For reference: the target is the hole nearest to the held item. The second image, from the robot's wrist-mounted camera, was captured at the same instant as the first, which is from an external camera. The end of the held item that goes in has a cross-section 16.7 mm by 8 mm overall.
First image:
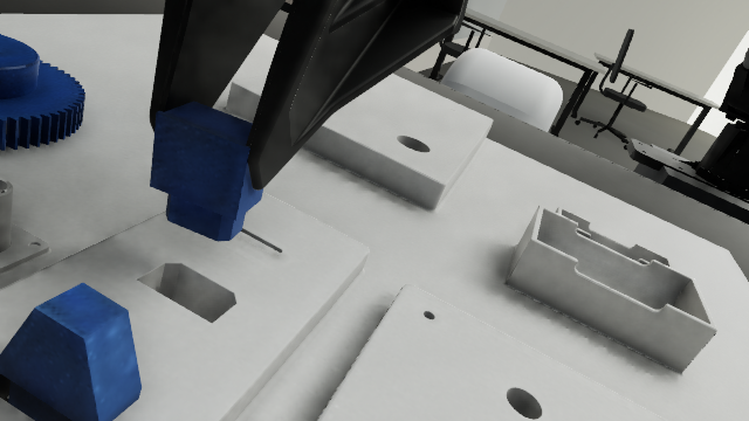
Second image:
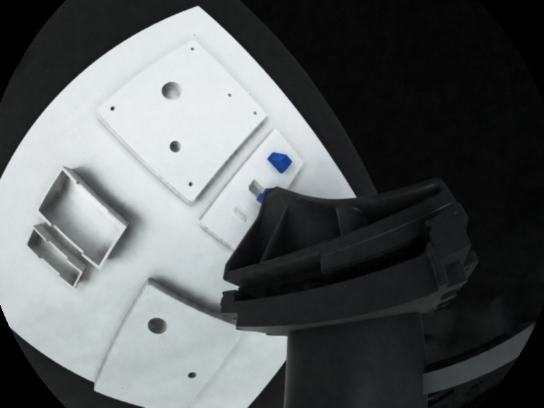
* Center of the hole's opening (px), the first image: [191, 288]
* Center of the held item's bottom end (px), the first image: [201, 224]
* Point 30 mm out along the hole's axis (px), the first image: [218, 174]
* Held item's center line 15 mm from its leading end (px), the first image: [210, 167]
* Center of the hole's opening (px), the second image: [258, 190]
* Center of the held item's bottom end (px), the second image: [264, 201]
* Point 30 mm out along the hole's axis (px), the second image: [278, 189]
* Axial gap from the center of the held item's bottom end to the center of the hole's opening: 11.6 mm
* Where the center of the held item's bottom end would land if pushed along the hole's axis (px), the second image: [257, 200]
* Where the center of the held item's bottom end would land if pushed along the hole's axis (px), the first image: [192, 263]

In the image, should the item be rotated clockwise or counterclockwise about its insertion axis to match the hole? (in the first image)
clockwise

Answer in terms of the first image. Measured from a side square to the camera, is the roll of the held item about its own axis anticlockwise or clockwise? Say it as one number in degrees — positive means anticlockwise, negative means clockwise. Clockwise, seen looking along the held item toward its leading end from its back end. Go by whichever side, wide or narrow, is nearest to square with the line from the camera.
-27

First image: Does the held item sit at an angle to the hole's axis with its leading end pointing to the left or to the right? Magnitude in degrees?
4° right

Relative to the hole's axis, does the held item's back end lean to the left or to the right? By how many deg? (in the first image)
4° left

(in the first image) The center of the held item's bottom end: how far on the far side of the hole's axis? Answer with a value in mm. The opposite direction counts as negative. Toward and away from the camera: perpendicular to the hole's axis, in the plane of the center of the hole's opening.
9.3

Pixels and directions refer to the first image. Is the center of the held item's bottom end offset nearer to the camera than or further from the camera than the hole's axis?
Further

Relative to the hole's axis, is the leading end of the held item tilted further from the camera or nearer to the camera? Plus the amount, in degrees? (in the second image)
4° nearer
